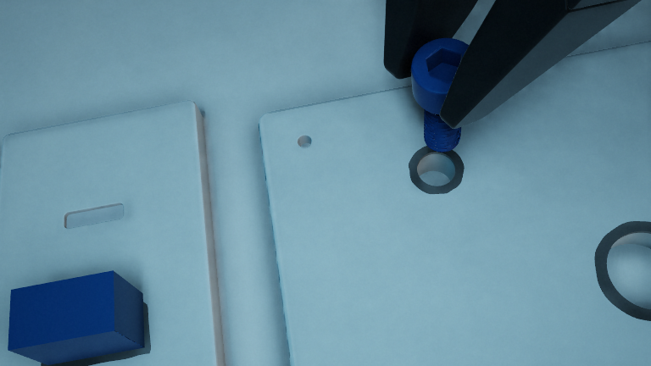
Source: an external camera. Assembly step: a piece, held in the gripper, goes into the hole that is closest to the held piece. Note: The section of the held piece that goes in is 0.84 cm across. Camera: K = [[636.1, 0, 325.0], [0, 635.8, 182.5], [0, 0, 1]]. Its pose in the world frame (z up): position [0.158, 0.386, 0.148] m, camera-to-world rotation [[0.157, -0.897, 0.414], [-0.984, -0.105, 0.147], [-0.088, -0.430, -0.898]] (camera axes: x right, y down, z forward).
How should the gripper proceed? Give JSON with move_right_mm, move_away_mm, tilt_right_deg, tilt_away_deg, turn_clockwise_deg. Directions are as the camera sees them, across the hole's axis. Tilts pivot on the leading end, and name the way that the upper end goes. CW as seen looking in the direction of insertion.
{"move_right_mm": -0.2, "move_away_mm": -5.9, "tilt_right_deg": 4, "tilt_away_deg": 2, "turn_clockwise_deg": 0}
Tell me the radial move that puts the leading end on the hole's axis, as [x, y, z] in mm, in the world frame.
[-5.9, 0.5, 0.0]
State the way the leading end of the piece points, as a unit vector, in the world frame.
[0.03, -0.07, -1.00]
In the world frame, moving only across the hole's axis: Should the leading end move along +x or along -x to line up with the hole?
-x
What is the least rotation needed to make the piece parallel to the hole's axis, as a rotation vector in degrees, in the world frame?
[4, 2, 0]
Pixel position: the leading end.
(442,137)
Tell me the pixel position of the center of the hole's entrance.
(436,168)
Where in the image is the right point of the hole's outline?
(455,171)
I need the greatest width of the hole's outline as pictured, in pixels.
39 px
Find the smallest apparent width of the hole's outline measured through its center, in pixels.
34 px
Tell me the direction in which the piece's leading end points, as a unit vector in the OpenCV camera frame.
[0.16, 0.41, 0.90]
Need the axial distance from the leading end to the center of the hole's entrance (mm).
4.3 mm
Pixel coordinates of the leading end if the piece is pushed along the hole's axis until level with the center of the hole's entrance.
(440,146)
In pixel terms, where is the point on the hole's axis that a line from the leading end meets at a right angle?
(437,160)
